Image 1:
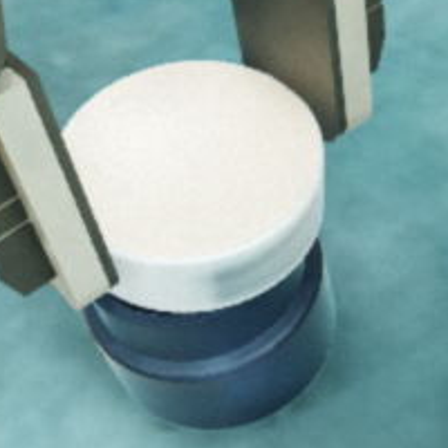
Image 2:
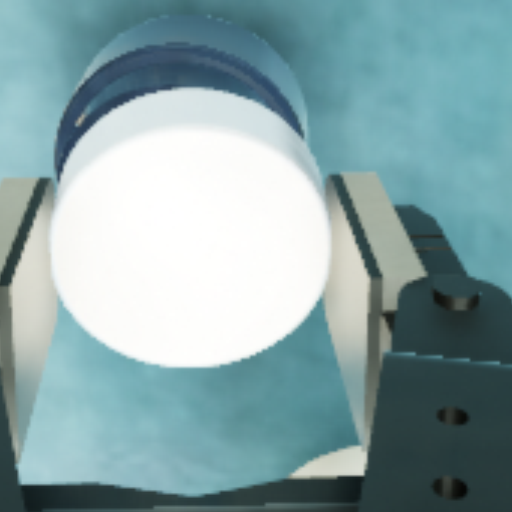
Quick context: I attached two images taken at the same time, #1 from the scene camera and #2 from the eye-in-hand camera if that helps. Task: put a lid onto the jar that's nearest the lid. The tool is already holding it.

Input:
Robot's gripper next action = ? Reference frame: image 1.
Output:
Swing the lid's rear end 6.8° left and 2.9° away from the camera, pivoting on its leading end. Move the lid 3.1 mm left. Then guide it straight on.
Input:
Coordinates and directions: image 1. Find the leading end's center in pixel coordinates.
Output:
(192, 203)
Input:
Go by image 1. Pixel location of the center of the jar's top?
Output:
(181, 228)
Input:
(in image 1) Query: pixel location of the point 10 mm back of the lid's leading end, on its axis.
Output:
(185, 160)
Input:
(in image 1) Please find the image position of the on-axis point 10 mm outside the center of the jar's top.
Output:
(164, 187)
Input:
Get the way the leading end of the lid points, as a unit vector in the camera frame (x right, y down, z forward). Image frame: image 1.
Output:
[0.15, 0.63, 0.76]
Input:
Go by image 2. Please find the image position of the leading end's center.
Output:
(191, 209)
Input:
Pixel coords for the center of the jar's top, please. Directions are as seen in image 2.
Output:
(172, 196)
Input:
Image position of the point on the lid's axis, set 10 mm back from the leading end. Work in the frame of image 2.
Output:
(191, 245)
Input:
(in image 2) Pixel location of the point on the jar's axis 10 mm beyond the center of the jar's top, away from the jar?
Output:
(165, 226)
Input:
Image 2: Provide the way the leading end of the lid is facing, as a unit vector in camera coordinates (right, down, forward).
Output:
[-0.05, -0.39, 0.92]
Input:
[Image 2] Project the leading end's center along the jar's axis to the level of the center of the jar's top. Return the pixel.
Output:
(193, 198)
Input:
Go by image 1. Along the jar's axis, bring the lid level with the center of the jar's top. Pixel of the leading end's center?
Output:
(198, 217)
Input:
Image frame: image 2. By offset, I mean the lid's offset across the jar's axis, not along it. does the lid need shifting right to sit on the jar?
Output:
no
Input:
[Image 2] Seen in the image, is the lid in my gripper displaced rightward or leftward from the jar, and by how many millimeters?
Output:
Rightward, 3.2 mm
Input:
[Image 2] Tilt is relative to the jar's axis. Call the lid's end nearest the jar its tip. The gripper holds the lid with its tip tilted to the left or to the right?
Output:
The tip is tilted to the left.
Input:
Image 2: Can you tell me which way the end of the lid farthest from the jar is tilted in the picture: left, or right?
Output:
Right
